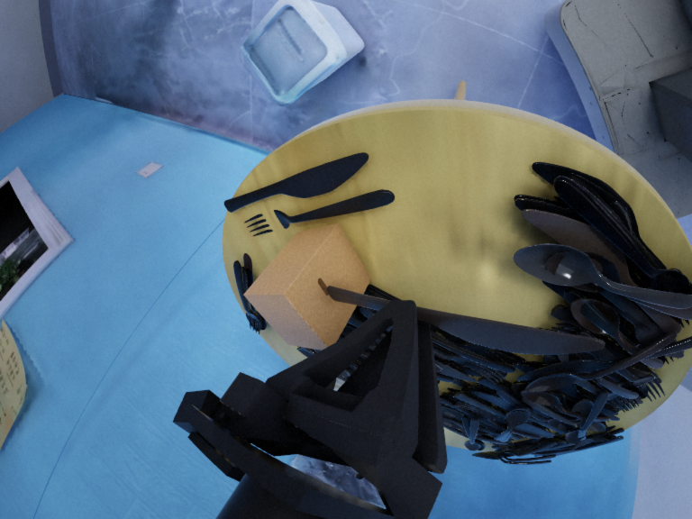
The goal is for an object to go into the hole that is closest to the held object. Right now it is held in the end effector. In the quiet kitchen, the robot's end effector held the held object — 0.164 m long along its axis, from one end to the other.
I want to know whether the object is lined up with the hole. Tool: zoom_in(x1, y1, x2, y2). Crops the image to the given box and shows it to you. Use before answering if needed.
zoom_in(290, 220, 400, 330)
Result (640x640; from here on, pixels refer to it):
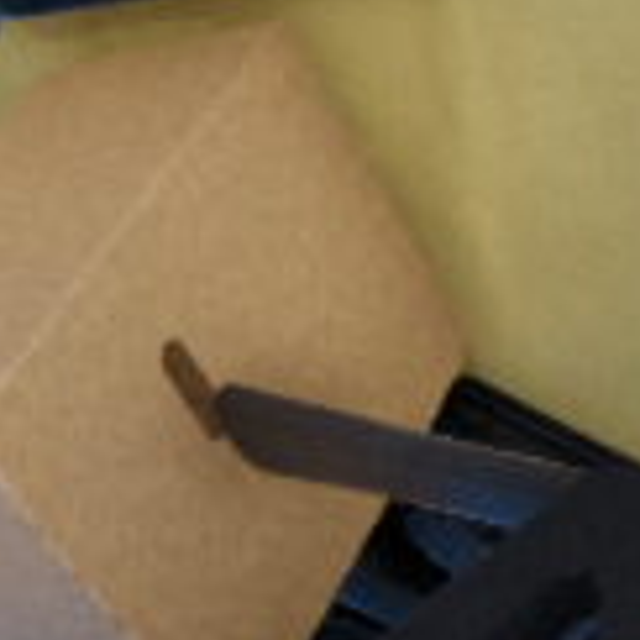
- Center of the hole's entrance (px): [196, 390]
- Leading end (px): [236, 425]
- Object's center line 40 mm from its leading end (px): [479, 484]
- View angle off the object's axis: 39°
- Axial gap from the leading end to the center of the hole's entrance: 3.9 mm
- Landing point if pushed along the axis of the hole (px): [212, 426]
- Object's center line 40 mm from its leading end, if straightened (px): [524, 417]
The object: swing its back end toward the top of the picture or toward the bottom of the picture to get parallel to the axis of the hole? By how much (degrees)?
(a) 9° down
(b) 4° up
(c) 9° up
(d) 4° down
c
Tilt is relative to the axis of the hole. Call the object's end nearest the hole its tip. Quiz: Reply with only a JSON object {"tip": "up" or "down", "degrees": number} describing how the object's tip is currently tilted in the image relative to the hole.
{"tip": "up", "degrees": 9}
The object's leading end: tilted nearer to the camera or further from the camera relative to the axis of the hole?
Further
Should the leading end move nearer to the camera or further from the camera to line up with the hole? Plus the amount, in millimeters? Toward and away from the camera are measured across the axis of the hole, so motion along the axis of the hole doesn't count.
Nearer, 2.6 mm
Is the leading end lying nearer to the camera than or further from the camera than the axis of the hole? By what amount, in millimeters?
Further, 2.6 mm
